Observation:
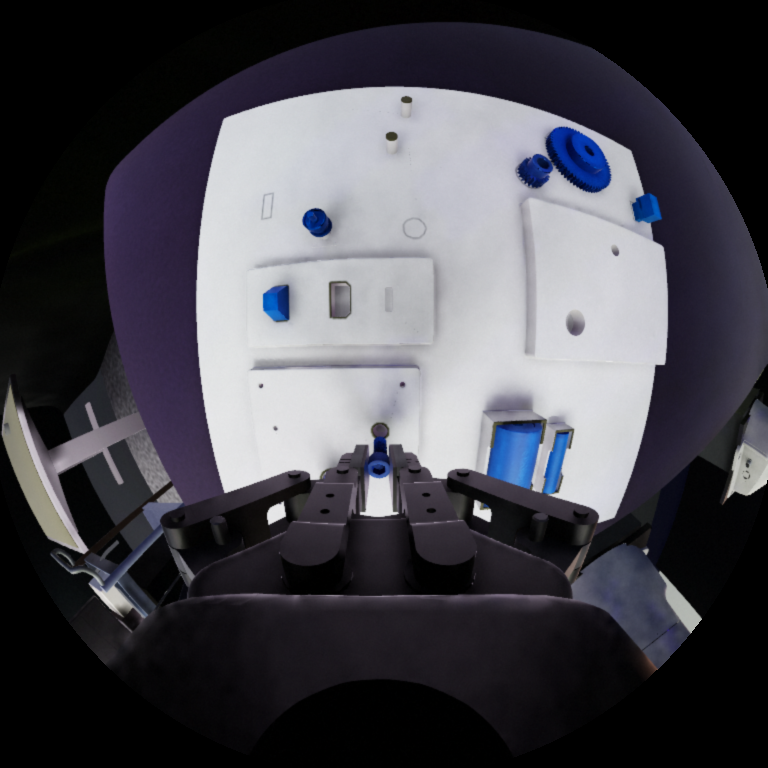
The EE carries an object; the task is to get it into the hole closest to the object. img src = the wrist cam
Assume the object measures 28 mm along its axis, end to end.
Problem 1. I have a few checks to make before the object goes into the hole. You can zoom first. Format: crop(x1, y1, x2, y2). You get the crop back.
crop(320, 390, 420, 490)
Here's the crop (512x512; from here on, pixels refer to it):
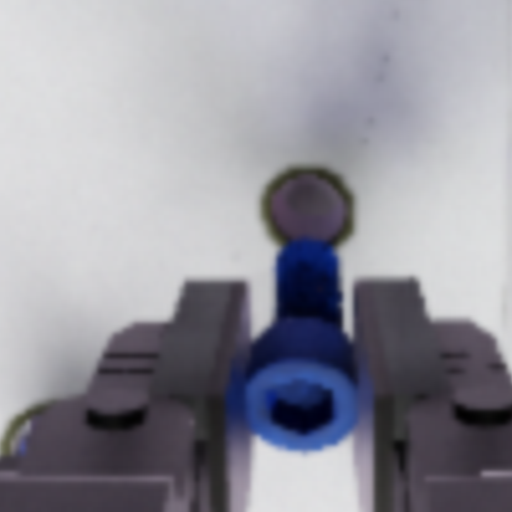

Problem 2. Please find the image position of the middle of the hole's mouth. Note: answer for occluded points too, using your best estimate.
(309, 212)

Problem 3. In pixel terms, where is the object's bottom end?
(307, 263)

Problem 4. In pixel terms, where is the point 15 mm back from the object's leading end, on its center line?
(305, 334)

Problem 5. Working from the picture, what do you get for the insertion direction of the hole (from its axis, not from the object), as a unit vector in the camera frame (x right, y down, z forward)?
[0.03, -0.21, 0.98]

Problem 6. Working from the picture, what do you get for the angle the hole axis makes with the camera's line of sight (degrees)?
22

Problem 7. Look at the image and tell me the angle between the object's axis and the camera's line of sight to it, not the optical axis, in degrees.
32

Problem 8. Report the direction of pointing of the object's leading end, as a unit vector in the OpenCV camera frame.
[0.01, -0.34, 0.94]

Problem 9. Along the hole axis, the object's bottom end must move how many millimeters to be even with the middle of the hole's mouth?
4 mm

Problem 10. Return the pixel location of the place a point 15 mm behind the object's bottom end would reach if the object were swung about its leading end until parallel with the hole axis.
(301, 318)

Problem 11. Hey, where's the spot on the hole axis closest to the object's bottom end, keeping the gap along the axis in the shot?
(307, 224)

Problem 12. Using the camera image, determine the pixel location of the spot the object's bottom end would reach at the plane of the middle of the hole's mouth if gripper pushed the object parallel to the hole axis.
(308, 250)

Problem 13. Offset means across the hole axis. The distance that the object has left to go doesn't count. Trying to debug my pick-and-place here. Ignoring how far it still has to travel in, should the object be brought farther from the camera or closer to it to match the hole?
Closer

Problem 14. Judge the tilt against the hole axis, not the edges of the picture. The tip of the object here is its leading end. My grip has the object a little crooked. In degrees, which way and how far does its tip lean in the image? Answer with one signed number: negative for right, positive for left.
2°

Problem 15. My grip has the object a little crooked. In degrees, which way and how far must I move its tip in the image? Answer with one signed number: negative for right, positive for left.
-2°

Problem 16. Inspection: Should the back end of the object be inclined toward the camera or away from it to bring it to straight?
The back end should be inclined 8° toward the camera.

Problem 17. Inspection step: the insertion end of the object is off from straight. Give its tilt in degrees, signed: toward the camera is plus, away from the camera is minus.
8°
